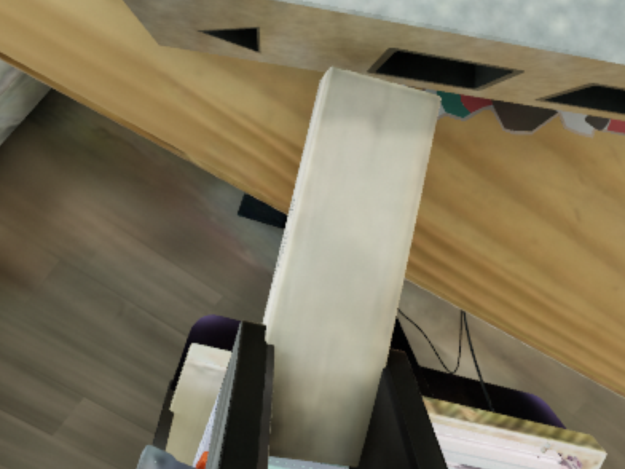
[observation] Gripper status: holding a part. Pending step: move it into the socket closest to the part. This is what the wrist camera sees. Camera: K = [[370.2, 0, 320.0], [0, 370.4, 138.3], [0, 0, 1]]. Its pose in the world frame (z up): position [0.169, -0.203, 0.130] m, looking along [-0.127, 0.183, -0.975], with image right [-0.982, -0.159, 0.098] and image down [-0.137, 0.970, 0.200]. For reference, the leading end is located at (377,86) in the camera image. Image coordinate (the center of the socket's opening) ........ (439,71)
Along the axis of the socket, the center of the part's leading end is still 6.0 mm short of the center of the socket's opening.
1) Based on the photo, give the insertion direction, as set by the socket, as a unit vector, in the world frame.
[0.00, -0.95, -0.31]

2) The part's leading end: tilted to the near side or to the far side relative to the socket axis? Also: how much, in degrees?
1° to the near side
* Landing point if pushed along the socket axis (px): (380,60)
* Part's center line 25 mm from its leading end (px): (353,196)
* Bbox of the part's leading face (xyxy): [320, 64, 443, 104]

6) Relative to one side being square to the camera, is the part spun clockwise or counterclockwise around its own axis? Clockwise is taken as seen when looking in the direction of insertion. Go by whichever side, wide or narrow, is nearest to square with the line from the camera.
Clockwise
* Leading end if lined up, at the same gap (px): (437,96)

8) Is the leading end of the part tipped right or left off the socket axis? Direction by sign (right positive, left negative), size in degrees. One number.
7
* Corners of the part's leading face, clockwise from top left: (330,64), (443,95), (416,104), (320,78)

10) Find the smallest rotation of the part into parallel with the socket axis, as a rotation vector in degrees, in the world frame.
[3, -2, 6]

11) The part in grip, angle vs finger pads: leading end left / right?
Left
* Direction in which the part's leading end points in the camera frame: [0.23, -0.97, 0.08]

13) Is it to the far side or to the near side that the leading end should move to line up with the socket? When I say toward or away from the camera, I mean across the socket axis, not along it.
Far side

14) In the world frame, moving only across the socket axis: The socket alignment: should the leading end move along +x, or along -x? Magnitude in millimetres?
14.5 mm -x
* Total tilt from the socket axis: 7°
